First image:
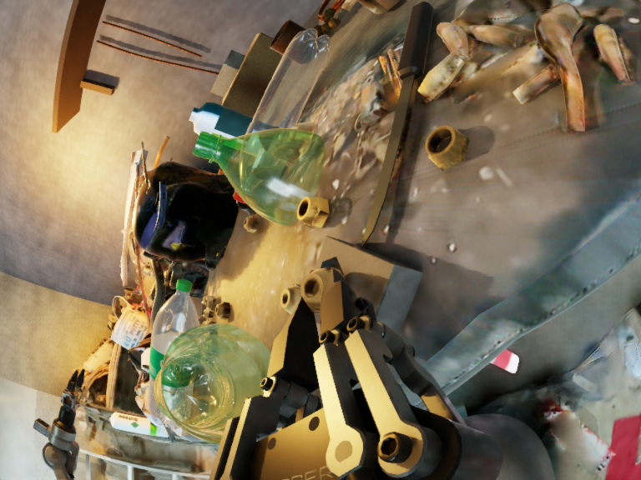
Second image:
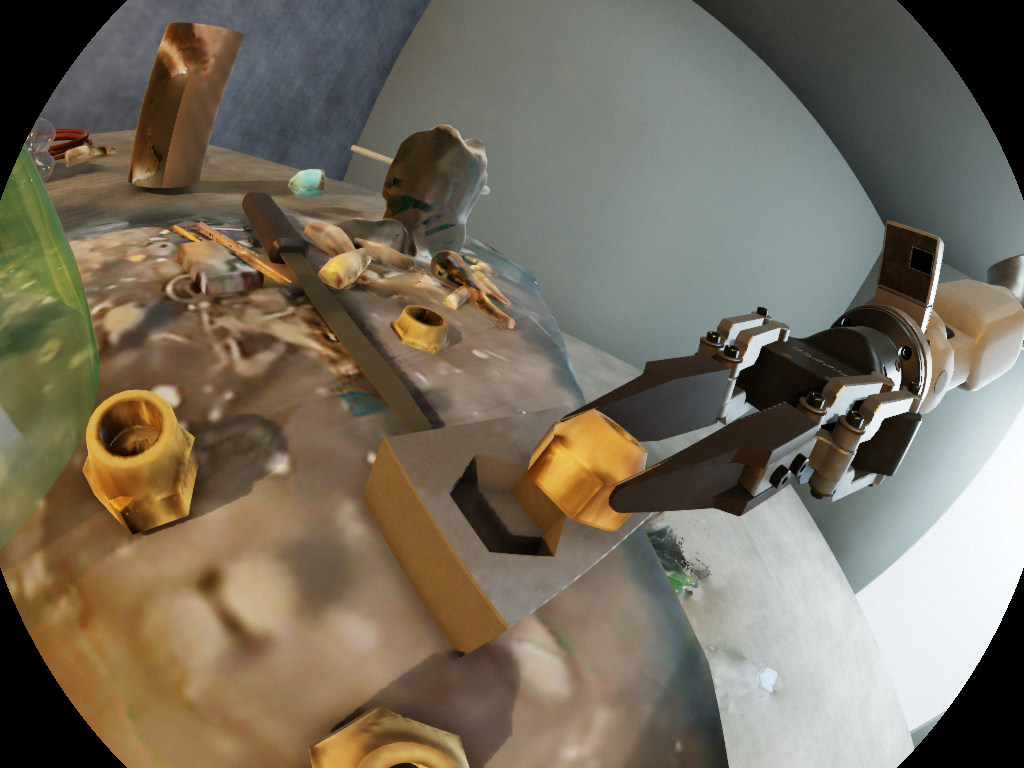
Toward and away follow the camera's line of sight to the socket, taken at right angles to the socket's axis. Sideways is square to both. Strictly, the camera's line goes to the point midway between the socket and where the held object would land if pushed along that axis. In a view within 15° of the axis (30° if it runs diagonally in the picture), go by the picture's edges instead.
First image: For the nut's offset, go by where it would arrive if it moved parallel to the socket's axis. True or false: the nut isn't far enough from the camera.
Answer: True
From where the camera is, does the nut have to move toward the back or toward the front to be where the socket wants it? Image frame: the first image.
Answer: back
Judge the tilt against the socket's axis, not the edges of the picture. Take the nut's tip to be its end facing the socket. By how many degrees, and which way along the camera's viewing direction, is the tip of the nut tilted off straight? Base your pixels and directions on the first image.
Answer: 18° away from the camera
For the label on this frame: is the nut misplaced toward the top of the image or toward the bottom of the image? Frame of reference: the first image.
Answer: Bottom
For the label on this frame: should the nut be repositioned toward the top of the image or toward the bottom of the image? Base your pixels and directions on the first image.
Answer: Top
